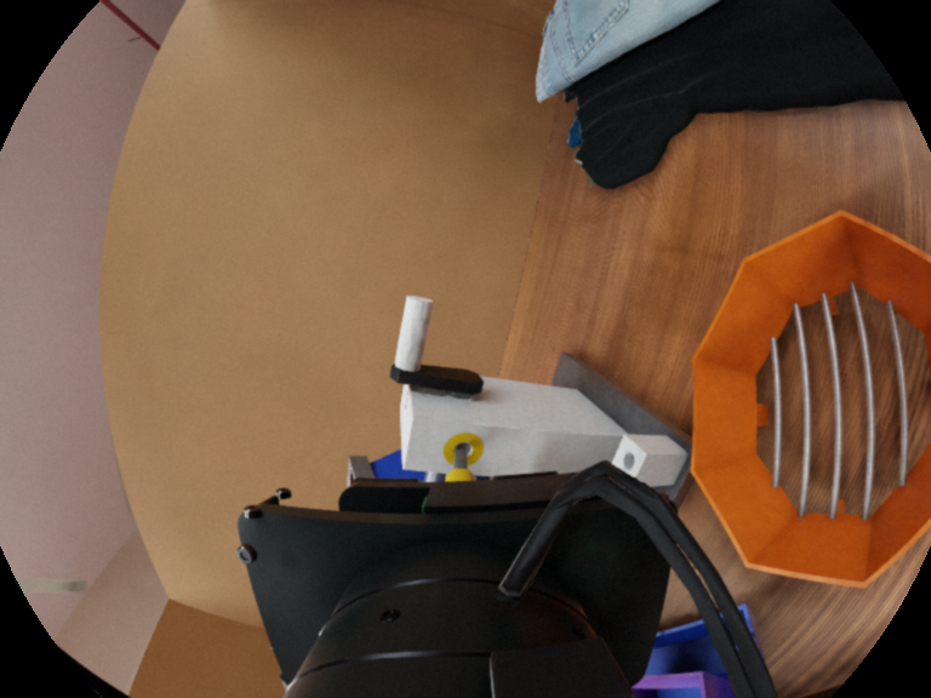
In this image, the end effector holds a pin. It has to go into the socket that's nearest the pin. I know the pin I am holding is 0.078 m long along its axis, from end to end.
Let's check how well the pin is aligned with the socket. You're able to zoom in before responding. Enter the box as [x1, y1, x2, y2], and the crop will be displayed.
[390, 390, 520, 520]
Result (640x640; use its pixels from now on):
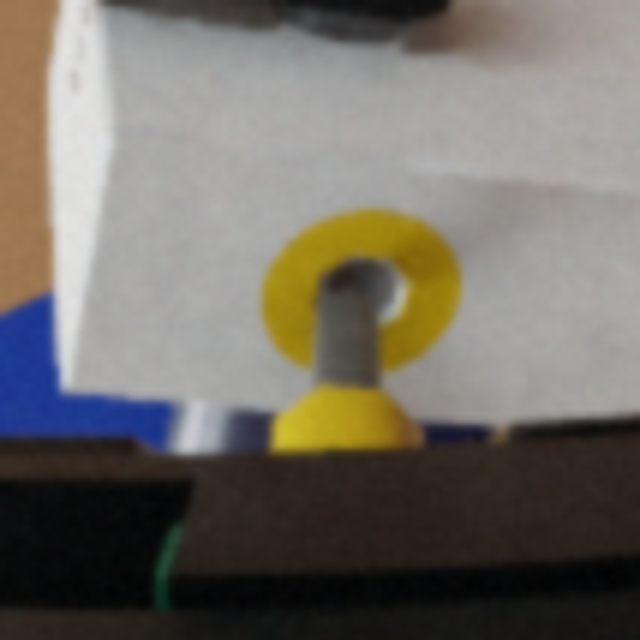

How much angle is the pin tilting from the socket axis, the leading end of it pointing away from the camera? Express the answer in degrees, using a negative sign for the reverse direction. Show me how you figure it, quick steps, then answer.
If it were straight, the pin would be seen about 35° from end-on
It's seen about 26° from end-on
Its tail end leans 35 - 26 = 9° nearer to the camera, so its leading end points further from the camera
=> +9

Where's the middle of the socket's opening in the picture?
[361, 296]

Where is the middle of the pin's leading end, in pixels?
[347, 303]

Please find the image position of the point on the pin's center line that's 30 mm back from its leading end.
[346, 421]

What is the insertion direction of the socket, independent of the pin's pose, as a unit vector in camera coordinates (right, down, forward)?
[-0.18, -0.28, 0.94]

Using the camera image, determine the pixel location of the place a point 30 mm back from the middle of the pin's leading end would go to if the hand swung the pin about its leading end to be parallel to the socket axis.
[393, 445]

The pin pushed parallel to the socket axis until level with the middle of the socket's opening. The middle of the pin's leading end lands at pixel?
[345, 298]
